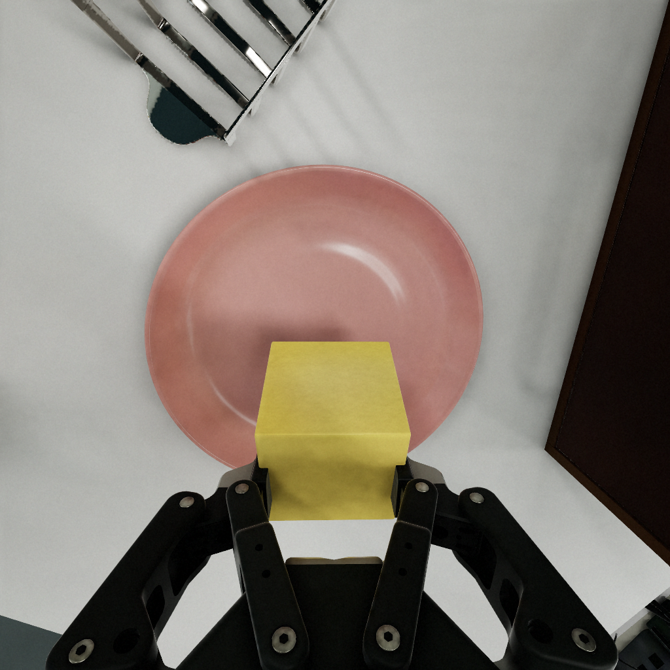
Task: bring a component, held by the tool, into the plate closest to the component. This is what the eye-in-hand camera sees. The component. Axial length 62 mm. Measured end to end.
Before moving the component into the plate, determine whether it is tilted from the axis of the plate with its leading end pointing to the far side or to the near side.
near side
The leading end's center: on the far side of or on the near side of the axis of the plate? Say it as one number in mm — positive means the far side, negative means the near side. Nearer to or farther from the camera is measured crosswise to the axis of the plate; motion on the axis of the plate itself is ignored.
12.6
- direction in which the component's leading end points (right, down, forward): [-0.03, -0.57, 0.82]
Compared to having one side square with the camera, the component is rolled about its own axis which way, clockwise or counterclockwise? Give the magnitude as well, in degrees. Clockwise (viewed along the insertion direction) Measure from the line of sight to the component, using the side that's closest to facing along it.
clockwise, 2 degrees
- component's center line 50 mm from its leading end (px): [331, 459]
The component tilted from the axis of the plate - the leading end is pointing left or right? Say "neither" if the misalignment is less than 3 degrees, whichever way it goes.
right
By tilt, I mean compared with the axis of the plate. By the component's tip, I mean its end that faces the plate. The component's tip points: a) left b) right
b
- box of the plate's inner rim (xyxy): [151, 170, 478, 481]
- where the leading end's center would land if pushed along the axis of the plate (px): [324, 369]
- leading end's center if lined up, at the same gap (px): [331, 361]
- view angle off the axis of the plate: 24 degrees
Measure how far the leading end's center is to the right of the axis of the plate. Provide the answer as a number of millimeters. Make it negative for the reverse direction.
-4.8
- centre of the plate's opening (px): [325, 348]
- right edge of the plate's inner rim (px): [477, 293]
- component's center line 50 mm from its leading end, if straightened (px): [348, 437]
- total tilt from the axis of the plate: 16 degrees
